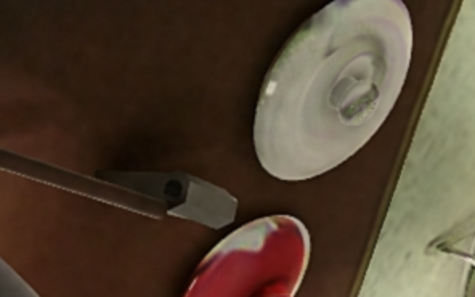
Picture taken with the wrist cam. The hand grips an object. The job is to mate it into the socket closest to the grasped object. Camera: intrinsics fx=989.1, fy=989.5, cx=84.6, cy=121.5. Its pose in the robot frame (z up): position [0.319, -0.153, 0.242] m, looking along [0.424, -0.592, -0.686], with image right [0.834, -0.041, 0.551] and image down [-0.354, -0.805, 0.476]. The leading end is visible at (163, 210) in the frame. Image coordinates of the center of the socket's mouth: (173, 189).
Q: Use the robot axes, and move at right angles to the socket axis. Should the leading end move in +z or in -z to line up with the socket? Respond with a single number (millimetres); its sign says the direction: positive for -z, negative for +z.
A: 2.7

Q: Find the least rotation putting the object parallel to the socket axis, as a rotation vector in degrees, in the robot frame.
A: [-2, -2, -1]

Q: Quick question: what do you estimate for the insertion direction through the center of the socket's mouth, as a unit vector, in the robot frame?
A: [0.74, -0.68, 0.00]

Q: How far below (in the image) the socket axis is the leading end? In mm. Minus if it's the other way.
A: 7.7

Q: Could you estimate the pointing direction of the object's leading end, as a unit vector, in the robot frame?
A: [0.75, -0.66, -0.05]

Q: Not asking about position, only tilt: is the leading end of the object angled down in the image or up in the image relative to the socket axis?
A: Up

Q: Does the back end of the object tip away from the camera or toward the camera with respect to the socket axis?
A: Toward

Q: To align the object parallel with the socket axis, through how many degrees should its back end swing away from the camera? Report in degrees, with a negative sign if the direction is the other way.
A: 3
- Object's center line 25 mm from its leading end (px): (119, 196)
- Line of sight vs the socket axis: 38°
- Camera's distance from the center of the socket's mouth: 33.7 cm
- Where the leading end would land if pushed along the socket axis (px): (166, 211)
